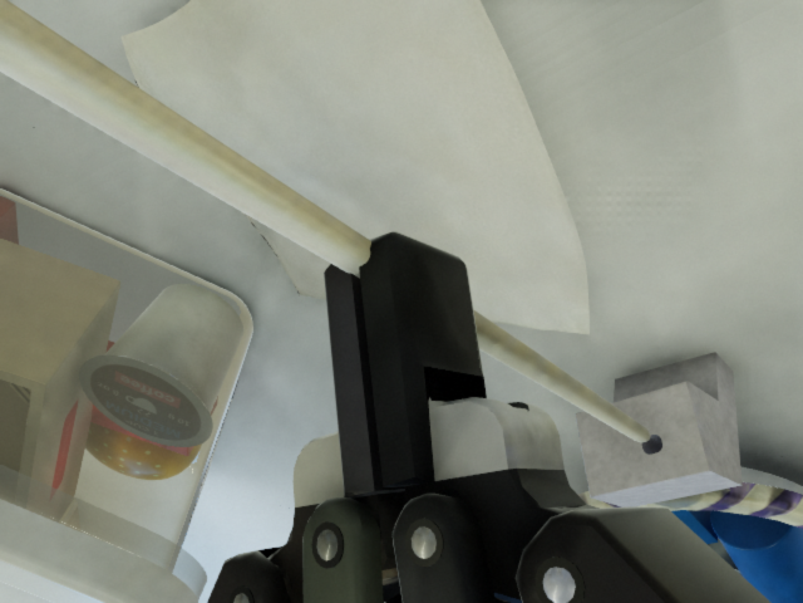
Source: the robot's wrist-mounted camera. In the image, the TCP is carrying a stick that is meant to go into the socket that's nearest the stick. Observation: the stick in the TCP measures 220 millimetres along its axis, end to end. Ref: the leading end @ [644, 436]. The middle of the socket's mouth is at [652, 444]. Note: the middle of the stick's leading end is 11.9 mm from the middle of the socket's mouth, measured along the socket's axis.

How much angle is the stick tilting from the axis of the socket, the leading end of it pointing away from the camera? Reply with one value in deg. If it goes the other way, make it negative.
1
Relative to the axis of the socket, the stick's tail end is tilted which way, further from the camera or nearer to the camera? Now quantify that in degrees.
Nearer, 1 degree
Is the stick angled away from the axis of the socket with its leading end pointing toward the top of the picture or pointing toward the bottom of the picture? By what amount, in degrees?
Down, 3 degrees
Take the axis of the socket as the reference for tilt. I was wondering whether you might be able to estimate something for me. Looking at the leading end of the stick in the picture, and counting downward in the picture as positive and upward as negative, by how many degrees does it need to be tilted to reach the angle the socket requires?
-3°
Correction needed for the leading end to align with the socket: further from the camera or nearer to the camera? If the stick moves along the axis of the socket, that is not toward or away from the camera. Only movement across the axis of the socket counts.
Further
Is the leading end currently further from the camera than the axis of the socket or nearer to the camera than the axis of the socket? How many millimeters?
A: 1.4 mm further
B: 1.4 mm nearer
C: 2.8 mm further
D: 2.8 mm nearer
D
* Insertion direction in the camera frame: [0.65, 0.32, 0.68]
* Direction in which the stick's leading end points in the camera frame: [0.62, 0.37, 0.70]
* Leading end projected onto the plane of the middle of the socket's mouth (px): [662, 445]
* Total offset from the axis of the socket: 3.0 mm
